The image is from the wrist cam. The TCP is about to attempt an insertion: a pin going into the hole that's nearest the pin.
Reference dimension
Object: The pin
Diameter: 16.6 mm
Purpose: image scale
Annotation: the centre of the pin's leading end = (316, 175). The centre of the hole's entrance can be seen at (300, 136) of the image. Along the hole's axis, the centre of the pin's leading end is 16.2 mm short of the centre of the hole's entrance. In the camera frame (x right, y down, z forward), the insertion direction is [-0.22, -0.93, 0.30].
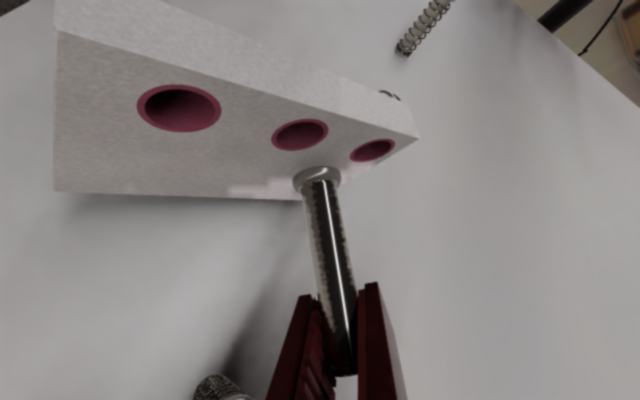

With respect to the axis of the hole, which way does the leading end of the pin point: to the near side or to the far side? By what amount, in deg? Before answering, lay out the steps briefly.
Leading end at (316, 175)
50 mm back along its center line: (344, 334)
If it were straight, that would be at (354, 331)
The difference has a component of 0.2 px to the near side
At about 0.46 px/mm, that's 0.2 / 0.46 = 0.4 mm
Its rear end leans asin(0.4 / 50) = 0° that way
Answer: 0 degrees
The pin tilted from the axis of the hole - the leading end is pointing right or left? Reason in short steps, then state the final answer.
Leading end at (316, 175)
50 mm back along its center line: (344, 334)
If it were straight, that would be at (354, 331)
The difference has a component of 9.8 px left
At about 3.46 px/mm, that's 9.8 / 3.46 = 2.8 mm
Its rear end leans asin(2.8 / 50) = 3° that way, so its leading end points right
Answer: Right
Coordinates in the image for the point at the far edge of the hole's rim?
(303, 147)
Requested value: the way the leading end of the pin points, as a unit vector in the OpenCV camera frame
[-0.17, -0.94, 0.31]
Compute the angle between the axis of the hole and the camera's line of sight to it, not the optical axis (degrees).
60 degrees
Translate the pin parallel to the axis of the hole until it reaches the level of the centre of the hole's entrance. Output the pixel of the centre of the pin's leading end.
(305, 134)
